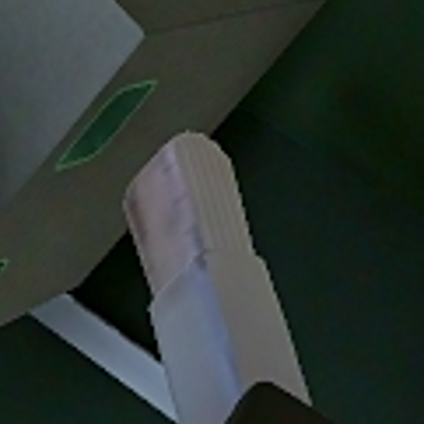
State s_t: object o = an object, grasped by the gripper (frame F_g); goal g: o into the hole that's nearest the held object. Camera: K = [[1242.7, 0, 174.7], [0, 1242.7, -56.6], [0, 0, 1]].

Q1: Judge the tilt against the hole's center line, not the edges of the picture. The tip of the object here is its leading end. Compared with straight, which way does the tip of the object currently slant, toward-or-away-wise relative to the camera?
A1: Away from the camera
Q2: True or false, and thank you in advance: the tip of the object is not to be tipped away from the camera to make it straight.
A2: True
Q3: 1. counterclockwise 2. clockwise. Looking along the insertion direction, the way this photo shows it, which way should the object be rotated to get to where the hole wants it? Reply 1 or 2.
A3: 2
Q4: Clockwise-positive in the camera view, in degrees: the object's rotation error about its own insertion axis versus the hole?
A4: -9°
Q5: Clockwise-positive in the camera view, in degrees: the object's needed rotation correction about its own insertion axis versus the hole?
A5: 9°
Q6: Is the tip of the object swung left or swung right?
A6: It's swung right.
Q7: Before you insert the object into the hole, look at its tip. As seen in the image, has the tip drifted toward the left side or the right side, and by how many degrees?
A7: The right side, 22 degrees
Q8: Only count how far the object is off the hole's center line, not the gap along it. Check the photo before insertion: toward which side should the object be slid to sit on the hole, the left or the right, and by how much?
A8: The left, 3.4 mm
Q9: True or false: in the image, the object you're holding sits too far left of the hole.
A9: False
